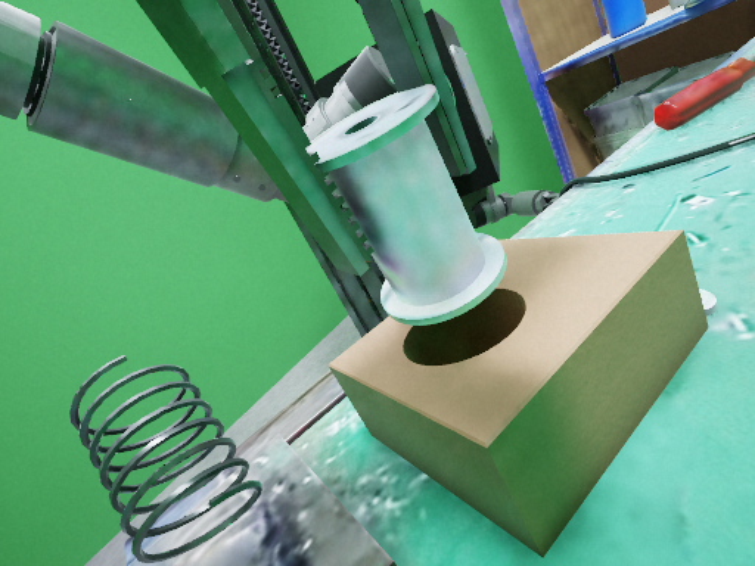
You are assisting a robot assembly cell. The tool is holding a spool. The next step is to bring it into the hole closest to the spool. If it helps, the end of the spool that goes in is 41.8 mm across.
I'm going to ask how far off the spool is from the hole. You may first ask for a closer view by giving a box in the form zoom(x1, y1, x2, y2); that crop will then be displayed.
zoom(270, 50, 690, 470)
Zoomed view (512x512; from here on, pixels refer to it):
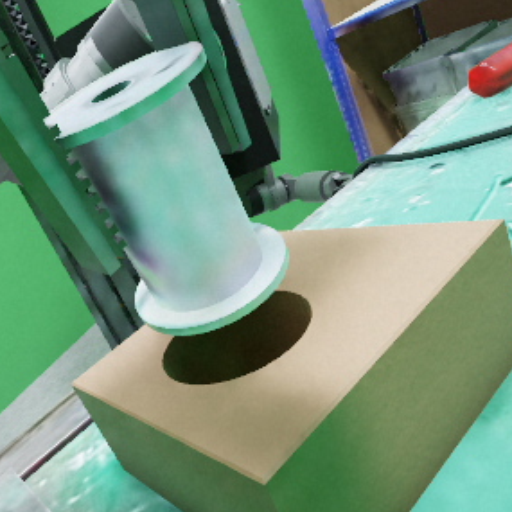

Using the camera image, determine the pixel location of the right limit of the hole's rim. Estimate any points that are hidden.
(307, 300)

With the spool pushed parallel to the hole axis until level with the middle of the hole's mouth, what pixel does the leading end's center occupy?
(235, 332)

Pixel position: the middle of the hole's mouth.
(233, 333)

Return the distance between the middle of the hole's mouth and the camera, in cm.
14.6 cm

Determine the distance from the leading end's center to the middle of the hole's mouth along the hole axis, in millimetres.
17.6

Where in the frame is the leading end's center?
(209, 278)

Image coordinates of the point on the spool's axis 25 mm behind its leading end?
(169, 200)

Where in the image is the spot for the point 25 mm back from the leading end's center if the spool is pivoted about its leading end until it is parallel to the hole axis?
(169, 193)

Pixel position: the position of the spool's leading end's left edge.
(139, 312)

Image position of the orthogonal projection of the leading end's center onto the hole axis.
(207, 279)

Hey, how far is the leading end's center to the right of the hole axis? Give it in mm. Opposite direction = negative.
0.6

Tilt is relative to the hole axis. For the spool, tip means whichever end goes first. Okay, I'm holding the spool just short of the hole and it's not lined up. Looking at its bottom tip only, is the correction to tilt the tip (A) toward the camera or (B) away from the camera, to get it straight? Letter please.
A

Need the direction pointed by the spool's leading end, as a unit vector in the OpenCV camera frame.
[0.46, 0.74, 0.49]

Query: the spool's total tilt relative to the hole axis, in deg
12
